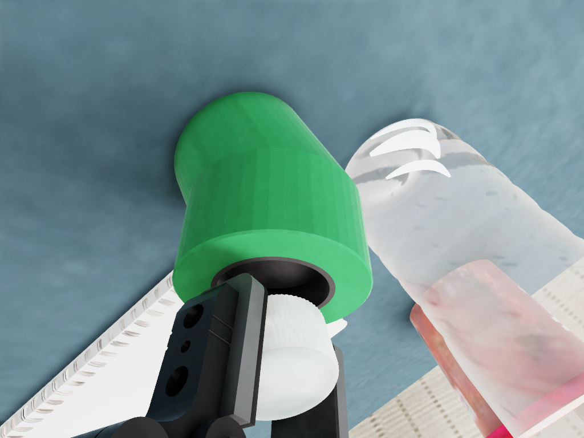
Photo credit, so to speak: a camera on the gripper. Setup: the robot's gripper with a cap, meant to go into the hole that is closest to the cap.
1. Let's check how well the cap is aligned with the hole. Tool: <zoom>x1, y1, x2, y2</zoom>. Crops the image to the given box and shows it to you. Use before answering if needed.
<zoom>190, 230, 390, 430</zoom>
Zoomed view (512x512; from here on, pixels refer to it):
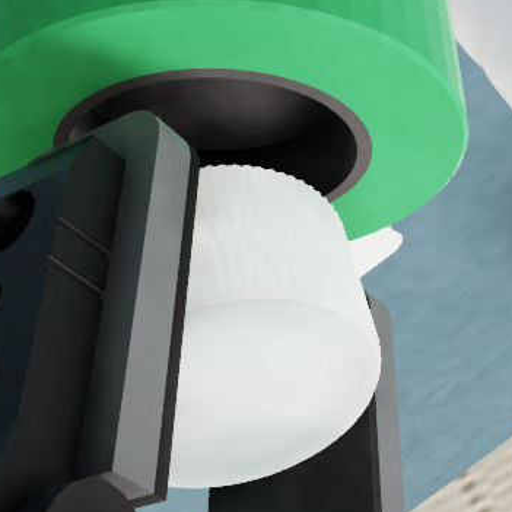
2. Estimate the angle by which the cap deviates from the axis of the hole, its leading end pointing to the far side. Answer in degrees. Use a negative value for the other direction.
17
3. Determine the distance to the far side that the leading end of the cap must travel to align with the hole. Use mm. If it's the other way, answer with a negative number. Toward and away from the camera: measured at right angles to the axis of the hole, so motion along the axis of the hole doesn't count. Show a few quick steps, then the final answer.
Leading end at (207, 267), hole at (213, 157)
Gap along the axis ≈ 12.5 mm
Pushed straight in, it lands at (210, 170)
Its miss has a component of 13.8 px to the far side
Scale that way ≈ 4.0 px/mm
Offset = 13.8 / 4.0 = 3.4 mm
=> -3.4
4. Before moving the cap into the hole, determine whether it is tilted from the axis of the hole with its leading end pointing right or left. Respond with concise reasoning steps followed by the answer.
Leading end at (207, 267)
10 mm back along its center line: (221, 339)
If it were straight, that would be at (205, 354)
The difference has a component of 15.3 px right
At about 9.19 px/mm, that's 15.3 / 9.19 = 1.7 mm
Its rear end leans asin(1.7 / 10) = 10° that way, so its leading end points left
=> left
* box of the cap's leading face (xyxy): [63, 162, 344, 357]
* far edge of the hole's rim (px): (211, 221)
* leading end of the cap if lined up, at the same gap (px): (211, 254)
